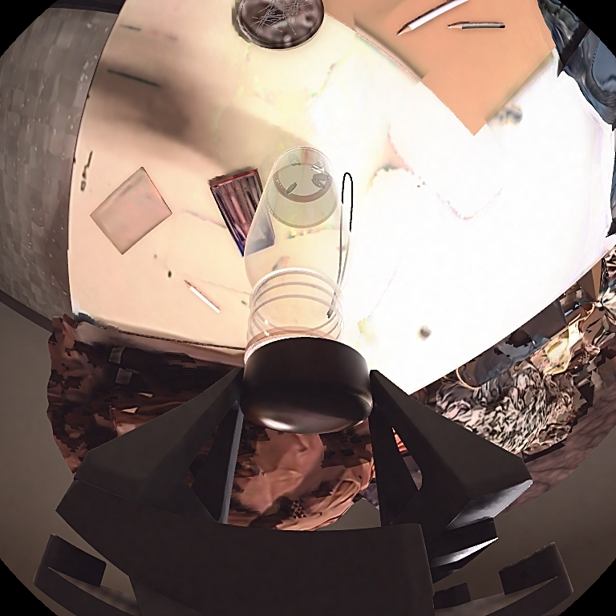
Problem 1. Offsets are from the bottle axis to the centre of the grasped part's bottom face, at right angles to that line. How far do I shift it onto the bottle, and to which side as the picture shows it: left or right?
5.5 mm to the left
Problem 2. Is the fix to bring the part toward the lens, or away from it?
Away from the lens, 2.8 mm.
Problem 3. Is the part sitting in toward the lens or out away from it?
in
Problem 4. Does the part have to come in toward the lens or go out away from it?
out
